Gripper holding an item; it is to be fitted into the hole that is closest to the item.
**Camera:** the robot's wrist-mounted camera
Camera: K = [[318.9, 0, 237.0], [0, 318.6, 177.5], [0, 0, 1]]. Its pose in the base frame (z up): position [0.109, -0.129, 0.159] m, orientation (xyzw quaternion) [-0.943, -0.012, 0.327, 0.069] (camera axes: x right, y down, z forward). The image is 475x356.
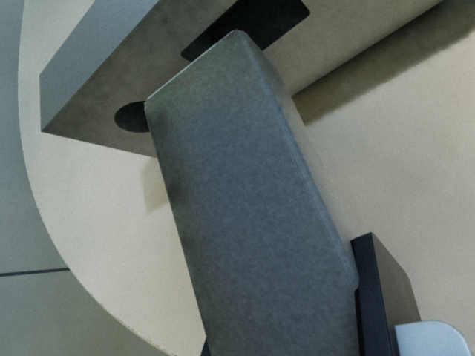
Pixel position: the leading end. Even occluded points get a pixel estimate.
(208, 79)
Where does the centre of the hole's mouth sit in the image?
(244, 34)
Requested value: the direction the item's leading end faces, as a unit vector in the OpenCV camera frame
[-0.32, -0.88, 0.35]
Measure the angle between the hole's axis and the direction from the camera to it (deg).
47
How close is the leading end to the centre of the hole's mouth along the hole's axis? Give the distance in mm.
17 mm
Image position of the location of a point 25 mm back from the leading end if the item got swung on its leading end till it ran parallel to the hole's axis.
(222, 132)
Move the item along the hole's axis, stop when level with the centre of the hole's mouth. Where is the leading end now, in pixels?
(200, 48)
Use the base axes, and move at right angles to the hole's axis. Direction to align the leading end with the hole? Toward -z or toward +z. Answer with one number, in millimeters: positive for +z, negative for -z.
-10
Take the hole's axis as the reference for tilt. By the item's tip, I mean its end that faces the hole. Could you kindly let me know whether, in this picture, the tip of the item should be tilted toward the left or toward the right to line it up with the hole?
The tip should be tilted toward the right.
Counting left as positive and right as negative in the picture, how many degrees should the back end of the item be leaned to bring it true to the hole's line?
5°
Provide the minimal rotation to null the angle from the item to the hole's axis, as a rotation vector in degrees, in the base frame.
[-2, -1, -4]
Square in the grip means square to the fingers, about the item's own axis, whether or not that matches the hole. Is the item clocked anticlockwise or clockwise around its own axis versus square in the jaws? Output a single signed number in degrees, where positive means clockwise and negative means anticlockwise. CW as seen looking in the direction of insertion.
8
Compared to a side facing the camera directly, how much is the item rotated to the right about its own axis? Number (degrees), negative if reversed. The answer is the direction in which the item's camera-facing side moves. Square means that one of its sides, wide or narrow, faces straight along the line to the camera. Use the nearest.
-23
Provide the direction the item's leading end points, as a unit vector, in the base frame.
[-0.45, 0.89, 0.04]
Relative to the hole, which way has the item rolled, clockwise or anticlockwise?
Clockwise
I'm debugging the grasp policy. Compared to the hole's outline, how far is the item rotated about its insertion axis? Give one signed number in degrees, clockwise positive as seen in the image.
8°
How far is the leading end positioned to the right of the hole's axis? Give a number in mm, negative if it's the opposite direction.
-19
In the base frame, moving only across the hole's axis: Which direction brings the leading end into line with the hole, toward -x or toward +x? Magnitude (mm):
15 mm +x
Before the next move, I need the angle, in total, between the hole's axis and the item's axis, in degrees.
5
